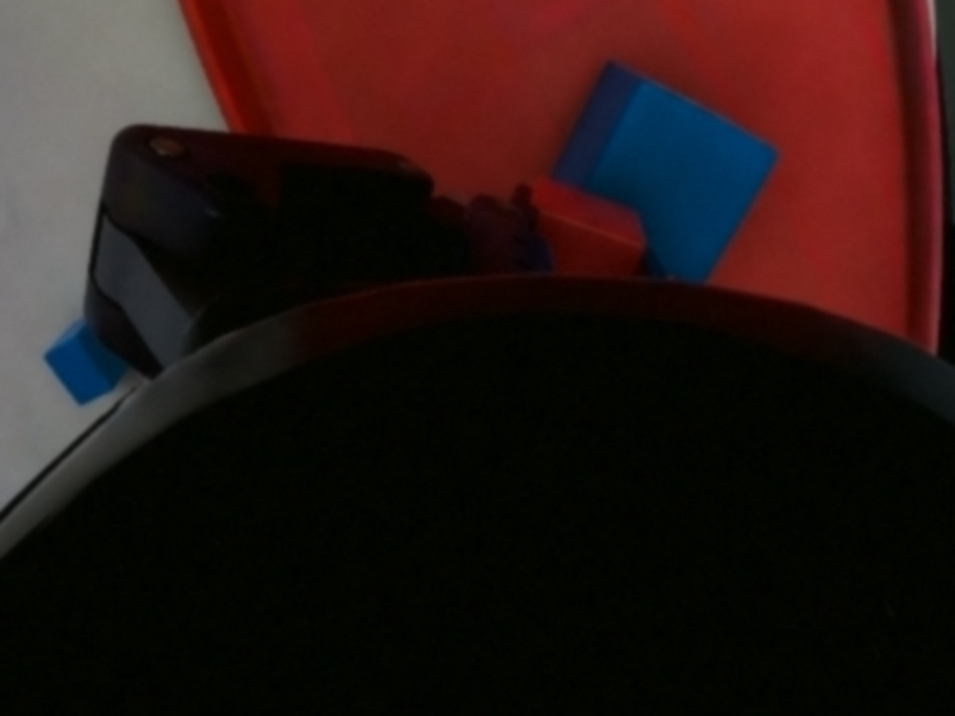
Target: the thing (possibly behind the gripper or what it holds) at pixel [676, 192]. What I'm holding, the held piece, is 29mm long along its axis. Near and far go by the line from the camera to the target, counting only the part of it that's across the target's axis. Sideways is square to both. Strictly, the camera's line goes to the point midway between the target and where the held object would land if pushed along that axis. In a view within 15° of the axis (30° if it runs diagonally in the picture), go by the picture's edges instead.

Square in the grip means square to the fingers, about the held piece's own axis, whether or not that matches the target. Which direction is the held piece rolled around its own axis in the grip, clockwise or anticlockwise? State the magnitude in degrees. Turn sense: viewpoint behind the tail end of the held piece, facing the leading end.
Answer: Anticlockwise, 8°
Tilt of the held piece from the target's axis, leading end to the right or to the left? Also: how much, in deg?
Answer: Right, 5°
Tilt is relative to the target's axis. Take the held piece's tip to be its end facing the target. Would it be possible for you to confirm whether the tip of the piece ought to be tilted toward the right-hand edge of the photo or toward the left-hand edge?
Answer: It ought to be tilted toward the left-hand edge.
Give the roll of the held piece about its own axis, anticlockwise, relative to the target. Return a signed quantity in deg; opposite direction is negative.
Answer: 6
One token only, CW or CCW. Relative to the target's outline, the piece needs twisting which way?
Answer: CW
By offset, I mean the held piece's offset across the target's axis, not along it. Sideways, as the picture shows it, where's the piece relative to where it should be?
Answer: Too far left
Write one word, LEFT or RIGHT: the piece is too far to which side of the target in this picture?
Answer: LEFT
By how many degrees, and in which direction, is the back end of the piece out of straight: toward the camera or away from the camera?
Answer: 10°, toward the camera
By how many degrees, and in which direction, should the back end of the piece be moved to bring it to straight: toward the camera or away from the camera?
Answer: 10°, away from the camera
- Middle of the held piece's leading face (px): [571, 240]
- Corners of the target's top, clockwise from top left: [643, 79], [782, 153], [702, 290], [562, 235]
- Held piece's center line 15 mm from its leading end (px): [569, 258]
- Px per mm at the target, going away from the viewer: 3.1
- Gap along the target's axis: 4.7 mm
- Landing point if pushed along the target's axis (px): [569, 233]
